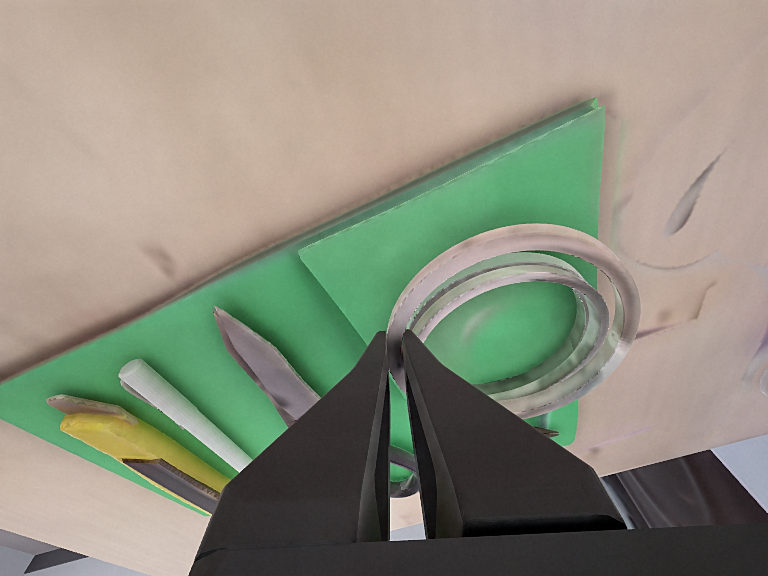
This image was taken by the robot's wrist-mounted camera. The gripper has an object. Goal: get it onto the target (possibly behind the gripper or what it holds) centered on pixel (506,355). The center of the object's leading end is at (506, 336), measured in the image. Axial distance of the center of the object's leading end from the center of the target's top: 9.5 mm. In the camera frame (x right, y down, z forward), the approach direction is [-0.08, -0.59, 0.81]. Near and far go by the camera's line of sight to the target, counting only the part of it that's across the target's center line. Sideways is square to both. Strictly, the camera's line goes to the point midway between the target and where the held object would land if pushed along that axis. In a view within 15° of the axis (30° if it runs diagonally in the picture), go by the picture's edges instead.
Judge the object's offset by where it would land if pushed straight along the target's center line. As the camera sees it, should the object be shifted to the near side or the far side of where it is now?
the far side
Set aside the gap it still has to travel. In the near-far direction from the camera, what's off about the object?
It's too near the camera.
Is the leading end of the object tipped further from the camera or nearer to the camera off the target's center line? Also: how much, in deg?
Further, 3°
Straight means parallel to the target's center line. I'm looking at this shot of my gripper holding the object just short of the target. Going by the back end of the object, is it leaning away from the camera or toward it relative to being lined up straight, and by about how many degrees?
Toward the camera, 3°
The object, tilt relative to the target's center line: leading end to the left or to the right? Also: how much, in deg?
Right, 1°
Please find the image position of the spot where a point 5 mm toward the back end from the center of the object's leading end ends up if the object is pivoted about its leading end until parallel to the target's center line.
(512, 346)
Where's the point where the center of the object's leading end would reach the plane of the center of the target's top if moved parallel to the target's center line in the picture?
(497, 319)
